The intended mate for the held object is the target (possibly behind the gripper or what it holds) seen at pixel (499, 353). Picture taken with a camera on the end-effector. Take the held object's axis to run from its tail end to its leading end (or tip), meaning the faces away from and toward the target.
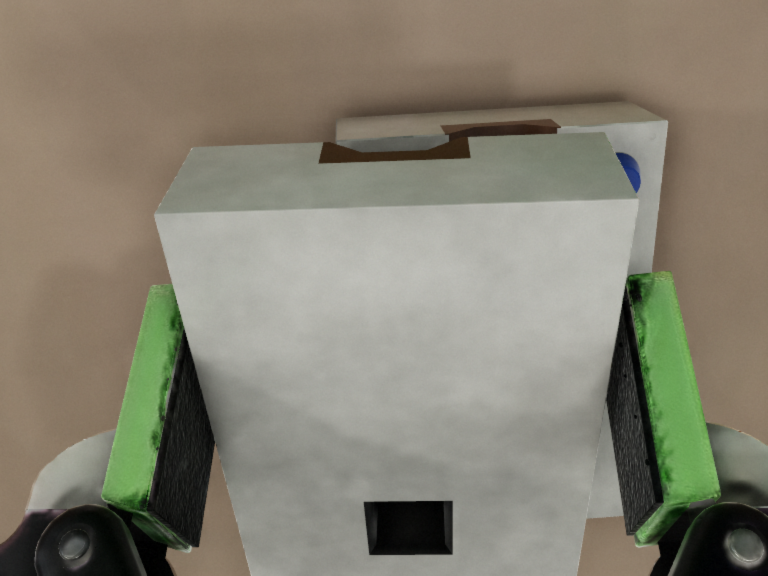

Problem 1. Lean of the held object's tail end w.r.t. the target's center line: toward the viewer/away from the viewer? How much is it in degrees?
Away, 9.7 degrees

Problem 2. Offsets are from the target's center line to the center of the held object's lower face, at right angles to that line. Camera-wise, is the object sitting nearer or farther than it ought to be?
nearer

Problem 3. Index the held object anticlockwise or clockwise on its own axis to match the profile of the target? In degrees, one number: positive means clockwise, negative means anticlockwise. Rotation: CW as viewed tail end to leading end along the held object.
0.5

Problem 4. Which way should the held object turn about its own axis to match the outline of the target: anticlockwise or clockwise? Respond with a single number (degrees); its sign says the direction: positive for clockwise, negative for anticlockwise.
0.5

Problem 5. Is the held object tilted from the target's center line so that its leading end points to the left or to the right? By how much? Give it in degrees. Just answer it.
Right, 7.9 degrees

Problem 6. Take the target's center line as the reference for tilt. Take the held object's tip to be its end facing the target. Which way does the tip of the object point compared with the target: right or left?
Right
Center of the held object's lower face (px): (406, 372)
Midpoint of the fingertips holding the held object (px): (404, 275)
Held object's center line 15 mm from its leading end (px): (405, 428)
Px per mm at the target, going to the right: 4.5
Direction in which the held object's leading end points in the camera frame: [0.03, -0.58, 0.81]
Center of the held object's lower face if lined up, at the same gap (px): (515, 393)
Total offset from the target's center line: 23.0 mm
